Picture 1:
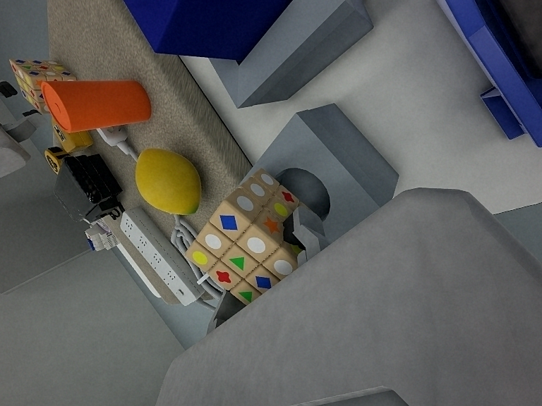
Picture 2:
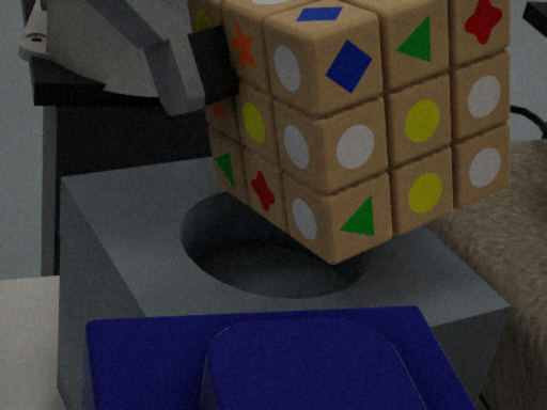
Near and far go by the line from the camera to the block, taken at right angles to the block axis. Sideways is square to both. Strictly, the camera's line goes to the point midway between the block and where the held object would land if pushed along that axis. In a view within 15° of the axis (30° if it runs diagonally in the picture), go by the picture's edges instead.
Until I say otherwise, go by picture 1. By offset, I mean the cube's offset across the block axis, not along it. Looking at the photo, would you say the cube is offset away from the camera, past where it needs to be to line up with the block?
Yes
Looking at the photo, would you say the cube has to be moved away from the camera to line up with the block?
No
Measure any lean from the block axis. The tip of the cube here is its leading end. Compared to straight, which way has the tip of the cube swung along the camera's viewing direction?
Away from the camera
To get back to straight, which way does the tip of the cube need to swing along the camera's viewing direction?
Toward the camera
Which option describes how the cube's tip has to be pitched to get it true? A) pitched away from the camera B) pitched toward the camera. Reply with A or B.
B
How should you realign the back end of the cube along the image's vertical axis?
Tilt it up
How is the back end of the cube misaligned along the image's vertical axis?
Tilted down
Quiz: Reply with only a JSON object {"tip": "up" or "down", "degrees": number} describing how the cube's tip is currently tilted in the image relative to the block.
{"tip": "up", "degrees": 10}
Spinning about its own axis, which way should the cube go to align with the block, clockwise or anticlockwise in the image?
It should go clockwise.
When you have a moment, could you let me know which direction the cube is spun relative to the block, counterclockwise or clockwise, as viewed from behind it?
Counterclockwise
